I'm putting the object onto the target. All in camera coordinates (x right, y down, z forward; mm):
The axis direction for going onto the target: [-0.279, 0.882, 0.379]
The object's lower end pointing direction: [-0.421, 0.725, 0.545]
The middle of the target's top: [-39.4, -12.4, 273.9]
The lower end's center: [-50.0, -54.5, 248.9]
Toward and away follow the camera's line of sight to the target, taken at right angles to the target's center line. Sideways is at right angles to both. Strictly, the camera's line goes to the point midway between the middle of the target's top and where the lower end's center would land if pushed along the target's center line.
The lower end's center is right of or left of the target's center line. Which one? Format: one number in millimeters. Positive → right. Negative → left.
-24.3

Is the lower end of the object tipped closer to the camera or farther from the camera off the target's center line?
farther

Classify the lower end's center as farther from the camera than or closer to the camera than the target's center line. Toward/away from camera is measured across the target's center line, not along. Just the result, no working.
closer

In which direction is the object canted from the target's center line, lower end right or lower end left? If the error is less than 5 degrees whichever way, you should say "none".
left
